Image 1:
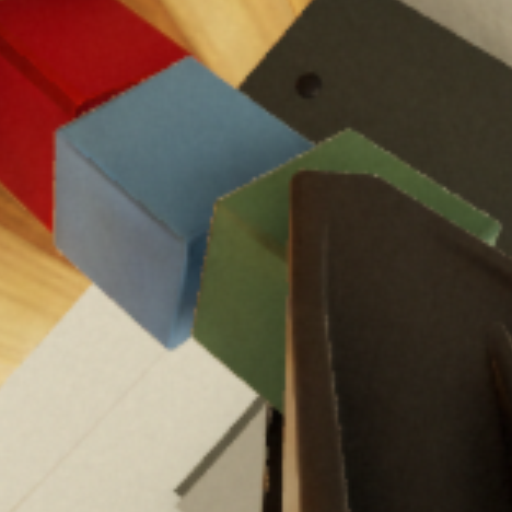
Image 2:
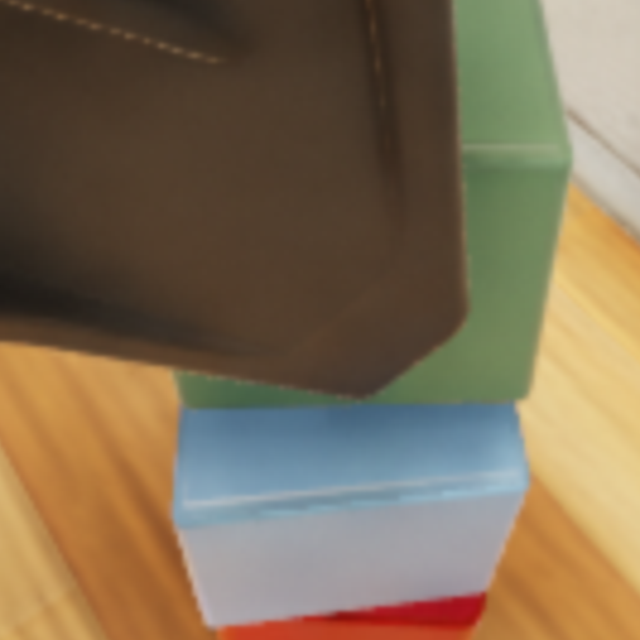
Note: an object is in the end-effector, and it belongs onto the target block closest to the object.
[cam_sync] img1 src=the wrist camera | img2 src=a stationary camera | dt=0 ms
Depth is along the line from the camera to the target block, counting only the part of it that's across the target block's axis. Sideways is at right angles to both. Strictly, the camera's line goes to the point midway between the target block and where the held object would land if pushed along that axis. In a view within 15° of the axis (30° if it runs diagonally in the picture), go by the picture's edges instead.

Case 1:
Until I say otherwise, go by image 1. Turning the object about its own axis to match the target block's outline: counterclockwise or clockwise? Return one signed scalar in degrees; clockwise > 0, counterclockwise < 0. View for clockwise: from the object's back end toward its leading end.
-5

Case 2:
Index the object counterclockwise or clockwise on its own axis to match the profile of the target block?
counterclockwise
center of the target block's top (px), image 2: (348, 342)
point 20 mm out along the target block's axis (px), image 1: (346, 332)
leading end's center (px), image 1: (268, 232)
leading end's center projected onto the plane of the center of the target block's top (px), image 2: (362, 285)
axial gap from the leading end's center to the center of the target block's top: 1.9 mm

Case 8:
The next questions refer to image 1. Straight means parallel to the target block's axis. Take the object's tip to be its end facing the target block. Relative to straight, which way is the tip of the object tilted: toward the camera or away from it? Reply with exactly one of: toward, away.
away
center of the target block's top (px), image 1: (245, 255)

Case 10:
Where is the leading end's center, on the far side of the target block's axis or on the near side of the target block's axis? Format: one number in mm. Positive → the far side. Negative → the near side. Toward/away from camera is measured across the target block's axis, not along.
-4.0
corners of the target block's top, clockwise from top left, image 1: (188, 244), (323, 146), (290, 262), (169, 356)
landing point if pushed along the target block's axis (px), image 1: (259, 224)

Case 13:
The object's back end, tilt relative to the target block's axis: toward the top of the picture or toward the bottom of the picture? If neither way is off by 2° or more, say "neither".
neither
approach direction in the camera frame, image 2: [-0.12, 0.68, 0.72]
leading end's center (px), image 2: (363, 274)

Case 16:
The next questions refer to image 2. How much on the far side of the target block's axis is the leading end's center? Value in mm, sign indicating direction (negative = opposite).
6.3
